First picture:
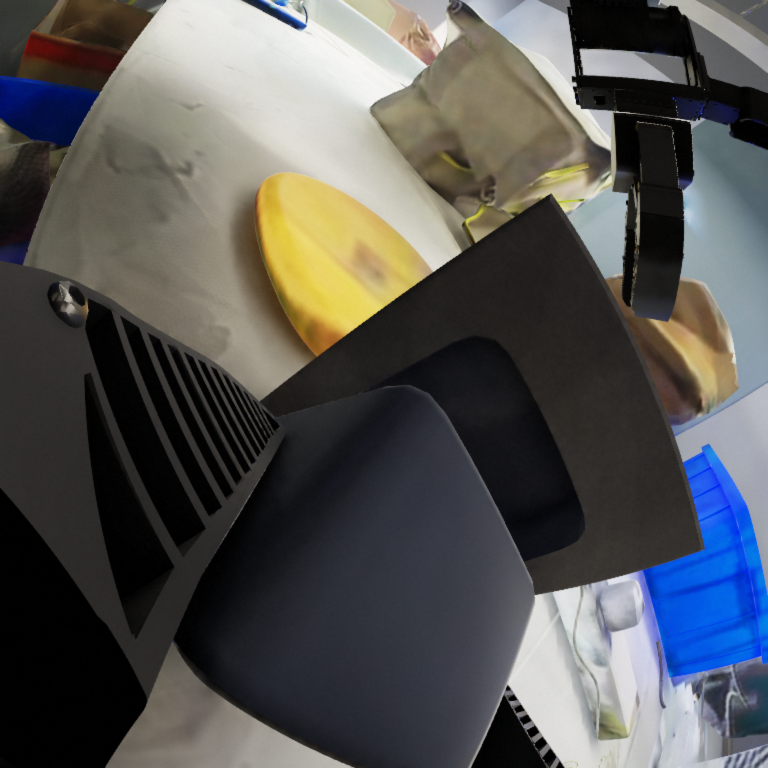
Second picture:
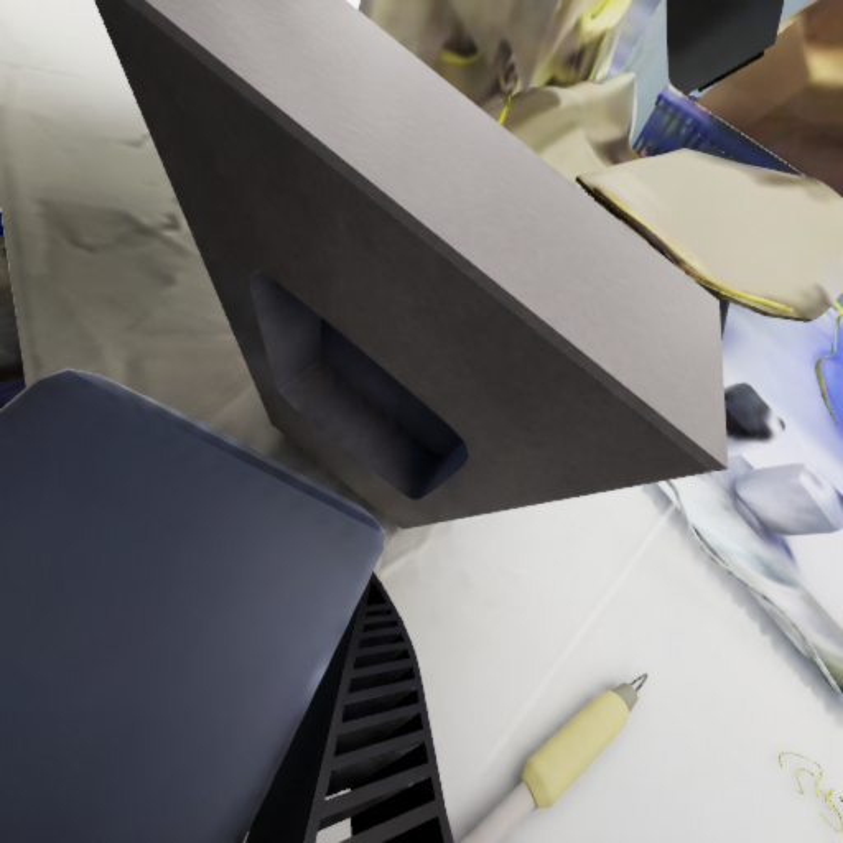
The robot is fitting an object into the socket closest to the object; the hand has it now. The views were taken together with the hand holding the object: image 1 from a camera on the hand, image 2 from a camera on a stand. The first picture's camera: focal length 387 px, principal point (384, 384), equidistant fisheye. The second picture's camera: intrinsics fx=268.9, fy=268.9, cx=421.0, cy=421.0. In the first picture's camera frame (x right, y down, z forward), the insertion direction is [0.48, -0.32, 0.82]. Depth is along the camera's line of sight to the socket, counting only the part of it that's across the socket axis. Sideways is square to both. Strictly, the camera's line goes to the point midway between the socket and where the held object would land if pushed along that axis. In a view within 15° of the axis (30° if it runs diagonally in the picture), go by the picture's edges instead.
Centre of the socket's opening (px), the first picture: (454, 480)
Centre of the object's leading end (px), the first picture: (398, 515)
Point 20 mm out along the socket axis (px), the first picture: (422, 526)
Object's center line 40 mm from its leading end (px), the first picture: (287, 666)
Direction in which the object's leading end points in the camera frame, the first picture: [0.51, -0.53, 0.68]
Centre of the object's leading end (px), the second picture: (277, 464)
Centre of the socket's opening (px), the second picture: (352, 416)
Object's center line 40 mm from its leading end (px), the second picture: (154, 638)
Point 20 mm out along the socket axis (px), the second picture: (298, 470)
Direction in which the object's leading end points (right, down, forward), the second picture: [0.45, -0.83, 0.34]
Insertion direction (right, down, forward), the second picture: [0.54, -0.67, 0.51]
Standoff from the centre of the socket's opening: 2.2 cm
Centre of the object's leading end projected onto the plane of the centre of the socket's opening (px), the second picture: (337, 409)
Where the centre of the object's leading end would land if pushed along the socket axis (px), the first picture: (435, 467)

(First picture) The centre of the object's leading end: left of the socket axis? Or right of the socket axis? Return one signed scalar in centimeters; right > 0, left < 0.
-0.6

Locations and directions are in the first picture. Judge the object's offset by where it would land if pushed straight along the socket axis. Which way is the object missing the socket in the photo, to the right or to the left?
It's missing it to the left.

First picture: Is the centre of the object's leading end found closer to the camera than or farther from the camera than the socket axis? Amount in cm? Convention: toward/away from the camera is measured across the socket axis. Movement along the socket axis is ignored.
0.0 cm

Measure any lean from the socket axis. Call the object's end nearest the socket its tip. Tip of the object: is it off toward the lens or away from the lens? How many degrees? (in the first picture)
Toward the lens, 14°

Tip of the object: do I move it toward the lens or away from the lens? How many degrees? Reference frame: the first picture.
Away from the lens, 14°

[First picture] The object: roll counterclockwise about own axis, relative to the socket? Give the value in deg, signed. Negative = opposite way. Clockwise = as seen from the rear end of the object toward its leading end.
-7

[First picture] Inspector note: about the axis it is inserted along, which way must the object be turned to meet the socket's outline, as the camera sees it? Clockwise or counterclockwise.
counterclockwise
